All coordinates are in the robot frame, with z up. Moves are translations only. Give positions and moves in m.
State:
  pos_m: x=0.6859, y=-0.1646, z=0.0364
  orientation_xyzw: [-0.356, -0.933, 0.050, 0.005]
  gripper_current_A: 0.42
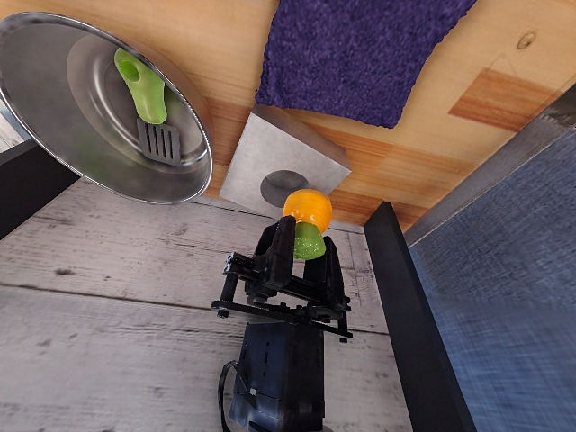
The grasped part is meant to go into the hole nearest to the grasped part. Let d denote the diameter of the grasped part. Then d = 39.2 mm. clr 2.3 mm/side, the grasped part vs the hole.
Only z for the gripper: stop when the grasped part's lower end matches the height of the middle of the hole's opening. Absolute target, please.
x=0.6859, y=-0.1646, z=0.0269
